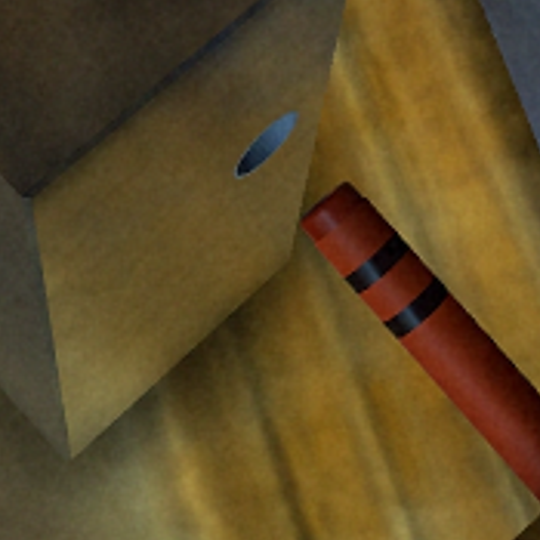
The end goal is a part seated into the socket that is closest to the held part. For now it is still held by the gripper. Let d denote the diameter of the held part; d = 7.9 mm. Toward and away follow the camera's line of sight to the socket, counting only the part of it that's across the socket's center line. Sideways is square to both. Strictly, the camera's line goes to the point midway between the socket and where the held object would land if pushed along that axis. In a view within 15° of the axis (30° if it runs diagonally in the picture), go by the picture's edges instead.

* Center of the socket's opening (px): [266, 145]
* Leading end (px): [321, 200]
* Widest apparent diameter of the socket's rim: 81 px
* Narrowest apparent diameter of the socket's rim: 20 px
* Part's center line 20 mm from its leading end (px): [442, 336]
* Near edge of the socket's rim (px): [258, 137]
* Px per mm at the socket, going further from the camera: 2.2
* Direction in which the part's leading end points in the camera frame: [-0.66, -0.74, 0.11]
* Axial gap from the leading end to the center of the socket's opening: 9.1 mm
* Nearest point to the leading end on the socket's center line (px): [323, 199]
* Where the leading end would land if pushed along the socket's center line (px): [265, 145]
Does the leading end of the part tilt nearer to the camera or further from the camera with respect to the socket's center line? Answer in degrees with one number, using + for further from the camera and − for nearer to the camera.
-15
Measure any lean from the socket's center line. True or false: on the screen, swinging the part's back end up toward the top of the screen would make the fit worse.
False
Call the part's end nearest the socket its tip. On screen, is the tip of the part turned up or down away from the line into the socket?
up
